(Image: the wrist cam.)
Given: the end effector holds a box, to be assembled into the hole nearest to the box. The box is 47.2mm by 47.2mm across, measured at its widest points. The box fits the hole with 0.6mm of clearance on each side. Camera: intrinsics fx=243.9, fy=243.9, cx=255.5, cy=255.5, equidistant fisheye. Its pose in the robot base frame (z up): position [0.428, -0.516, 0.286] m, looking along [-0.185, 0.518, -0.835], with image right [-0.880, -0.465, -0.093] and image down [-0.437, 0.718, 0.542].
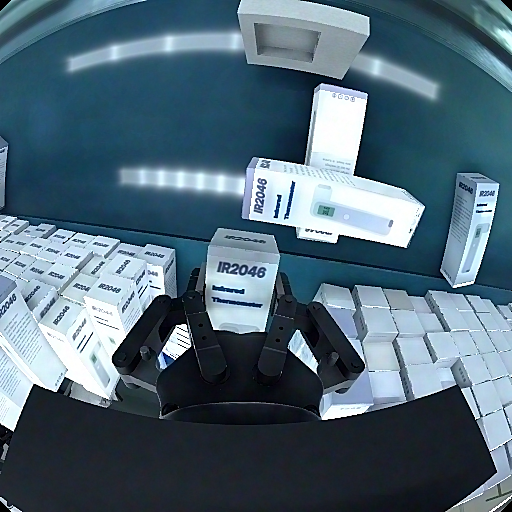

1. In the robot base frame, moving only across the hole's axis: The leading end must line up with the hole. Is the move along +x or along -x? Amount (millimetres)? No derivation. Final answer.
5.4 mm -x

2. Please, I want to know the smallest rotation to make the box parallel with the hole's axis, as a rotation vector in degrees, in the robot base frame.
[6, 2, 0]

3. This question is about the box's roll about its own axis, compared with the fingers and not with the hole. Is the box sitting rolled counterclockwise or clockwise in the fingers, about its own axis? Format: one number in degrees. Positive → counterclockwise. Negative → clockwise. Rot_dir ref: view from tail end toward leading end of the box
3.1

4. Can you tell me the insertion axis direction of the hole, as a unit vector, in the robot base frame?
[0.32, -0.89, -0.34]

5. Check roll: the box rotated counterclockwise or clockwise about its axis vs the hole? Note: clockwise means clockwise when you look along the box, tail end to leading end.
Clockwise

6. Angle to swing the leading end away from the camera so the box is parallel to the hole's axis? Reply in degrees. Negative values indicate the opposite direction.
6.4

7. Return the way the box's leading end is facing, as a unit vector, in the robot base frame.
[0.34, -0.91, -0.23]

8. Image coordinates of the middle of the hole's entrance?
(285, 43)

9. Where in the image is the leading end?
(245, 239)

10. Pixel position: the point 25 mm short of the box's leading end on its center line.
(240, 270)

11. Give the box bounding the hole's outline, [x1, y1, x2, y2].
[253, 22, 321, 63]

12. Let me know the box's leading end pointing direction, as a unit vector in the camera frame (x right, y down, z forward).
[0.15, -0.93, -0.34]

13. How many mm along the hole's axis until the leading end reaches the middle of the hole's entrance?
163.2 mm

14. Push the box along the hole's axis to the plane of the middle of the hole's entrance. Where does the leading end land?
(278, 42)

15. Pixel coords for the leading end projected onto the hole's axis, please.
(253, 240)

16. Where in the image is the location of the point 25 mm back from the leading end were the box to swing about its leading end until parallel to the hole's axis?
(240, 271)
